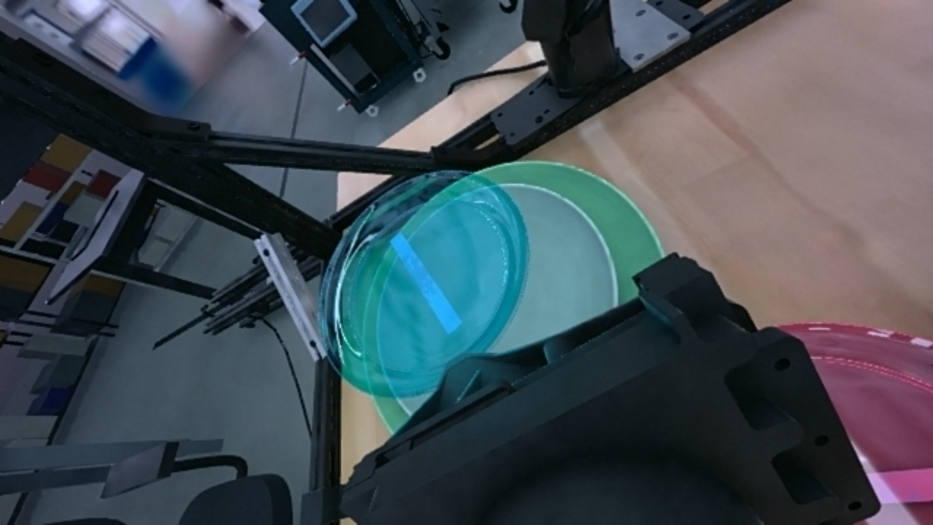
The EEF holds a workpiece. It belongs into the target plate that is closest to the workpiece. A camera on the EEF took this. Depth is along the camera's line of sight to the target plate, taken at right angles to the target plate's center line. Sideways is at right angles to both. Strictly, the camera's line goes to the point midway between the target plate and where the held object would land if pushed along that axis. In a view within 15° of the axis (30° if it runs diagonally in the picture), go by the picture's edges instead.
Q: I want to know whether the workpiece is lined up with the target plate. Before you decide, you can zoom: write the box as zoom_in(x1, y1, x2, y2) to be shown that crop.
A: zoom_in(260, 15, 770, 525)
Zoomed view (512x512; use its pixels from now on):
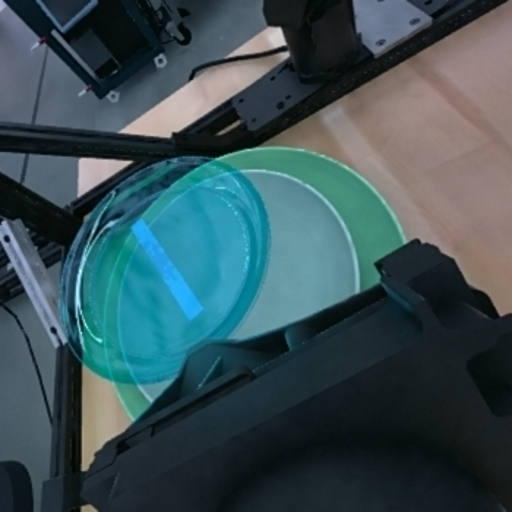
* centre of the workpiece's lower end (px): (163, 262)
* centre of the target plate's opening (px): (215, 282)
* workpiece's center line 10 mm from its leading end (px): (155, 256)
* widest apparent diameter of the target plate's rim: 260 px
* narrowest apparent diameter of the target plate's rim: 223 px
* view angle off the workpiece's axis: 40.1°
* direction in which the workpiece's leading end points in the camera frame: [0.41, 0.41, 0.81]
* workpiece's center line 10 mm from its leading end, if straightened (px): (154, 257)
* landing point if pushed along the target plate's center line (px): (194, 281)
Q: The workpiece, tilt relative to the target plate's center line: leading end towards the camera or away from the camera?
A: away
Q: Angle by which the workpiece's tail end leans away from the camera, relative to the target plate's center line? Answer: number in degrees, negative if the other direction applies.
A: -3.4
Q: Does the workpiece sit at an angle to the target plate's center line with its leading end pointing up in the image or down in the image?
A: down
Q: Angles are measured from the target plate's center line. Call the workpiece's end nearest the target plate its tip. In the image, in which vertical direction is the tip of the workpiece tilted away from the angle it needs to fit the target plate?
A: Down
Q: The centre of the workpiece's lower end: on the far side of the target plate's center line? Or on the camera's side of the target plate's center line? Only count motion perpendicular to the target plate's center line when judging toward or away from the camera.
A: far side
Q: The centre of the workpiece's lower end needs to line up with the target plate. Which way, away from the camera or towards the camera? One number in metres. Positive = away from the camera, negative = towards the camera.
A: -0.0170
